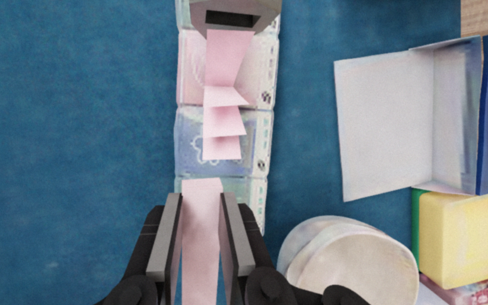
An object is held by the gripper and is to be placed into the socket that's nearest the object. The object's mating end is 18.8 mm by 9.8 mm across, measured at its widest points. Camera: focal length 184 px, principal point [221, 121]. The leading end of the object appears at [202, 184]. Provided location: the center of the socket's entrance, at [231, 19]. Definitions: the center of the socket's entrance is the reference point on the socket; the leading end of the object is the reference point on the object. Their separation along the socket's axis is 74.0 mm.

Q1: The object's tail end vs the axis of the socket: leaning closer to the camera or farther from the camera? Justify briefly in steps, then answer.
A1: Leading end at [202, 184]
50 mm back along its center line: [199, 263]
If it were straight, that would be at [198, 277]
The difference has a component of 12.8 px farther from the camera
At about 1.75 px/mm, that's 12.8 / 1.75 = 7.3 mm
Its tail end leans asin(7.3 / 50) = 8° that way, so its leading end points closer to the camera
=> farther
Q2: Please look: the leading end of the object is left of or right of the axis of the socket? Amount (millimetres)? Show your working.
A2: Leading end at [202, 184], socket at [231, 19]
Gap along the axis ≈ 74.0 mm
Pushed straight in, it lands at [207, 19]
Its miss has a component of 23.7 px left
Scale that way ≈ 2.36 px/mm
Offset = 23.7 / 2.36 = 10.0 mm
=> 10.0 mm left
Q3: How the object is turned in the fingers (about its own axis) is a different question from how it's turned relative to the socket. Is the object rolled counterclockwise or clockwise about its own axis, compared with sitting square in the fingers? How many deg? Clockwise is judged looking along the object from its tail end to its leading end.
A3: 6° clockwise
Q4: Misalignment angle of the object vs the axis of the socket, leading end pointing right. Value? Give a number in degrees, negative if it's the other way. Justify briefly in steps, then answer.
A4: Leading end at [202, 184]
50 mm back along its center line: [199, 263]
If it were straight, that would be at [198, 277]
The difference has a component of 0.7 px left
At about 1.89 px/mm, that's 0.7 / 1.89 = 0.4 mm
Its tail end leans asin(0.4 / 50) = 0° that way
=> 0
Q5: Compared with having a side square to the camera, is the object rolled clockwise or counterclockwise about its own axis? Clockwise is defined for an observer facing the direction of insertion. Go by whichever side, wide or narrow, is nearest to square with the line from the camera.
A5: clockwise
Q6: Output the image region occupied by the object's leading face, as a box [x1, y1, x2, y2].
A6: [181, 177, 223, 191]
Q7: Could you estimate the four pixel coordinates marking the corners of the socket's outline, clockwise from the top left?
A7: [206, 9], [261, 15], [252, 27], [205, 23]
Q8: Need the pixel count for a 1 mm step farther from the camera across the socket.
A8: 1.0
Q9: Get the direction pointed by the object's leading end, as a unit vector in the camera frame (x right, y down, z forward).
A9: [0.06, -0.96, -0.27]
